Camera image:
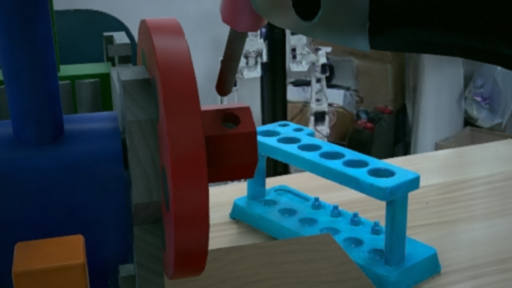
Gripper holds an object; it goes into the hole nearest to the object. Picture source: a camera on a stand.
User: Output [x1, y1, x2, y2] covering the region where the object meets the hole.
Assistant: [120, 0, 280, 160]
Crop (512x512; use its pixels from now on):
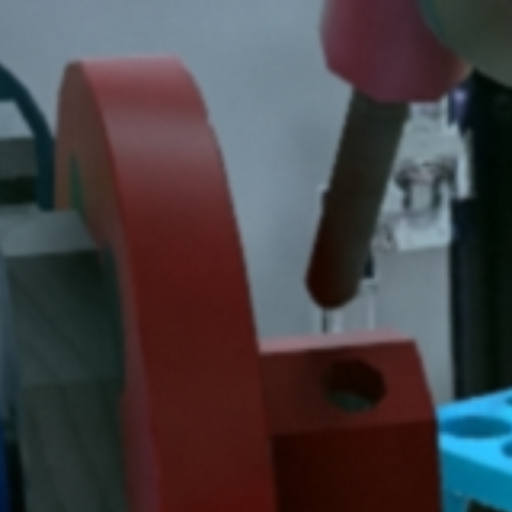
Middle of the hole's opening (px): [353, 385]
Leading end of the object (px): [328, 298]
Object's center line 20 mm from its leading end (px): [369, 144]
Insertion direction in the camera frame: [-0.14, 0.57, 0.81]
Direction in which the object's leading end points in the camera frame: [-0.21, 0.60, 0.77]
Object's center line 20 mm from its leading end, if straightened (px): [352, 149]
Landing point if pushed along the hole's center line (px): [326, 307]
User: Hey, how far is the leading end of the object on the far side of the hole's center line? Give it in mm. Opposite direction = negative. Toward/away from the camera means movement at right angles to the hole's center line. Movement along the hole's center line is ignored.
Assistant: 8.5
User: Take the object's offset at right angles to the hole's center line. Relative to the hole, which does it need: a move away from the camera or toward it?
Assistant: toward
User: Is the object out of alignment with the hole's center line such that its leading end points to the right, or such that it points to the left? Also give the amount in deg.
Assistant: Left, 4°
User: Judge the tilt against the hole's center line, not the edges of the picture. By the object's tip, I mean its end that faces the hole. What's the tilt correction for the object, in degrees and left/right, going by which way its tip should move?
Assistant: 4° right
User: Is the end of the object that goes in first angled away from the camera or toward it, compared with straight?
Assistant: toward
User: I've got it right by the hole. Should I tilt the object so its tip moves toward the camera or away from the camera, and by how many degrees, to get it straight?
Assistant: Tip away from the camera, 3°
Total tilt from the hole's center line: 5°
